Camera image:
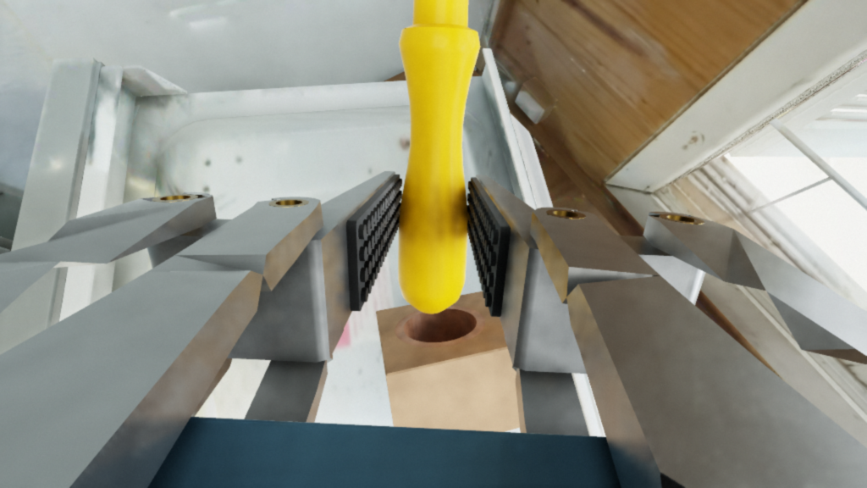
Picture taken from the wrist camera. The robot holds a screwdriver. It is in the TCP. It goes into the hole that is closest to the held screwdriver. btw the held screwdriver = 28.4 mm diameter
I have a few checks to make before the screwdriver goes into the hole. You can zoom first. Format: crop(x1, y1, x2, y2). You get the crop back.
crop(270, 70, 660, 460)
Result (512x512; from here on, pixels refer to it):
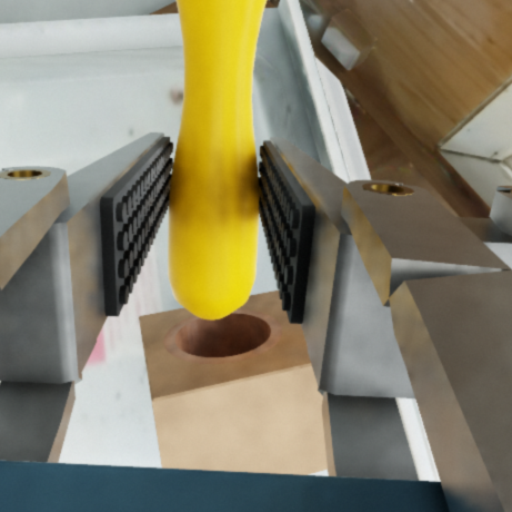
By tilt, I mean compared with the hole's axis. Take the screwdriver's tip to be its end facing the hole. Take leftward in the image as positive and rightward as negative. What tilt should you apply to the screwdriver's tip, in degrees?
-6°
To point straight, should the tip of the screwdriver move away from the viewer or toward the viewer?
toward
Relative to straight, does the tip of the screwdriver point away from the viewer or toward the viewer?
away
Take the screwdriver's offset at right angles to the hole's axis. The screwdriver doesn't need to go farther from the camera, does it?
Yes, it does.
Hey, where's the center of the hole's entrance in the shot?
(222, 333)
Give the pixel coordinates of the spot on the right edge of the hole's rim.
(270, 327)
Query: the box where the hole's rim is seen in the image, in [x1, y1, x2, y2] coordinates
[175, 313, 270, 357]
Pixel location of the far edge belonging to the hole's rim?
(220, 313)
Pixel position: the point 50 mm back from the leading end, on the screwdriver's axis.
(213, 165)
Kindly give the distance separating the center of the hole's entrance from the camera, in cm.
15.8 cm
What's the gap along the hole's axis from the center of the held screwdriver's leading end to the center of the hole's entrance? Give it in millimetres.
11 mm
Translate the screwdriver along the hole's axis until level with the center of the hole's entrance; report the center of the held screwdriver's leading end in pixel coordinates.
(214, 336)
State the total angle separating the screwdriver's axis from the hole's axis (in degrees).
17°
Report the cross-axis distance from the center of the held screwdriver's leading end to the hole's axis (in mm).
4 mm
